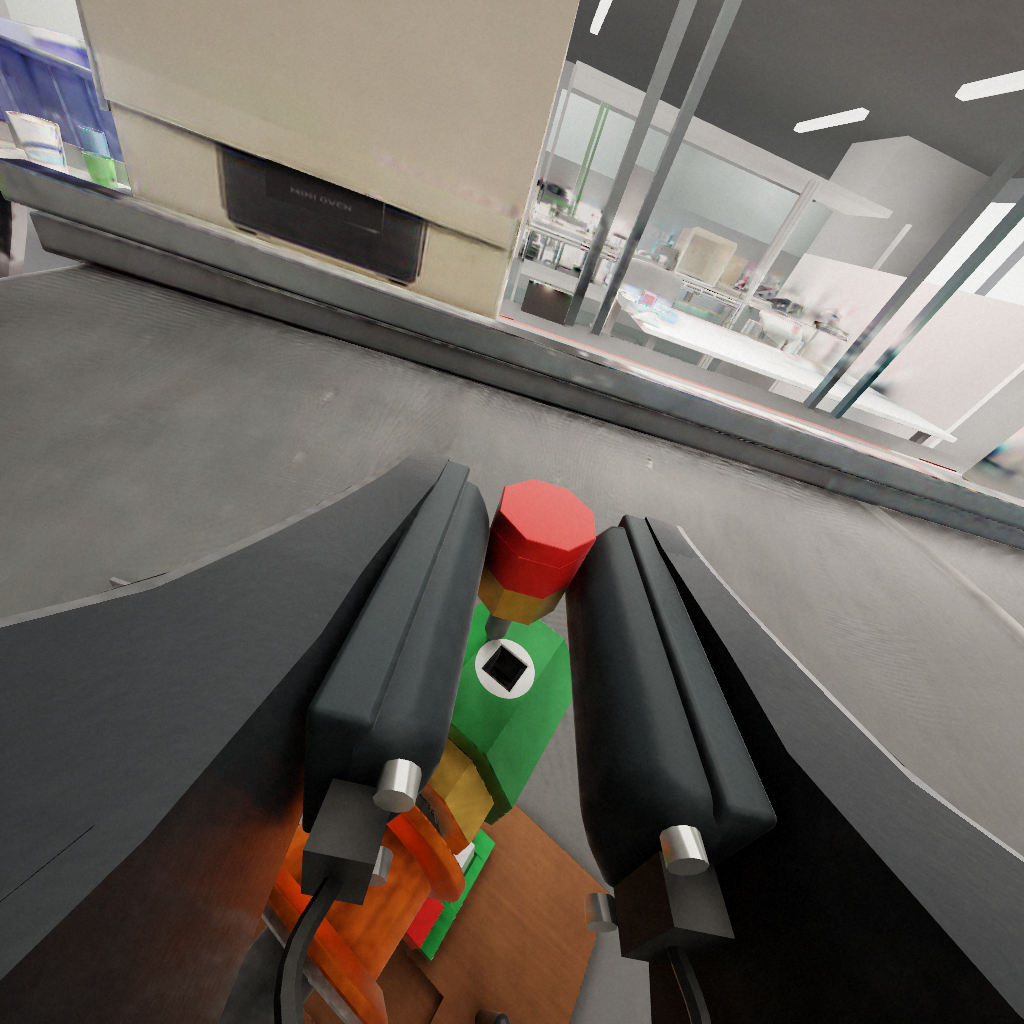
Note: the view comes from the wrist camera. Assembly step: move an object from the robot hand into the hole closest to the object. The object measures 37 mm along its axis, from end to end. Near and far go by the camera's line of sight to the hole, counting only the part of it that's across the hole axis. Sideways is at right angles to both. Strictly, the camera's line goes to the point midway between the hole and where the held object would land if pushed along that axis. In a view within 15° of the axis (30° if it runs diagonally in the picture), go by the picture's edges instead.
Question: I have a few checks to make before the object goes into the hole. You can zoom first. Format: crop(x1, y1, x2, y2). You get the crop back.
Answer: crop(400, 510, 590, 700)
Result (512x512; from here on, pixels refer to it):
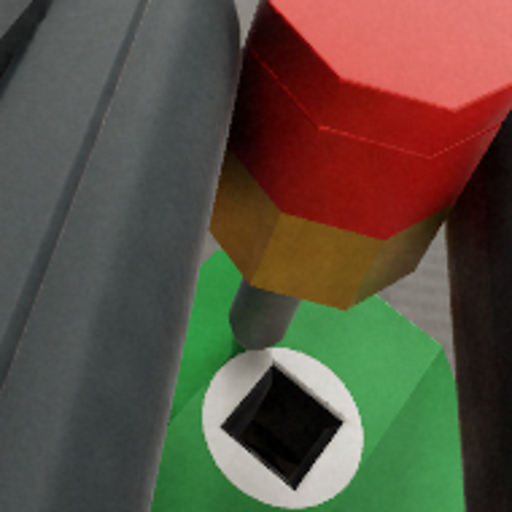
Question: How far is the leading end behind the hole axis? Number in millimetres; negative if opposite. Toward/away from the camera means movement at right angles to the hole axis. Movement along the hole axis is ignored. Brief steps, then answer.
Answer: Leading end at [252, 332], hole at [284, 423]
Gap along the axis ≈ 0.6 mm
Pushed straight in, it lands at [250, 336]
Its miss has a component of 57.0 px away from the viewer
Scale that way ≈ 10.93 px/mm
Offset = 57.0 / 10.93 = 5.2 mm
=> 5.2
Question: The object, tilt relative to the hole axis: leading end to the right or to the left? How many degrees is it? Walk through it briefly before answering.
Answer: Leading end at [252, 332]
30 mm back along its center line: [366, 82]
If it were straight, that would be at [375, 82]
The difference has a component of 8.4 px to the left
At about 15.57 px/mm, that's 8.4 / 15.57 = 0.5 mm
Its top leans asin(0.5 / 30) = 1° that way, so its leading end points to the right
=> Right, 1°
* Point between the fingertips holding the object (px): [350, 73]
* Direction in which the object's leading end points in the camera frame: [-0.27, 0.73, 0.63]
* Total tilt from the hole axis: 1°
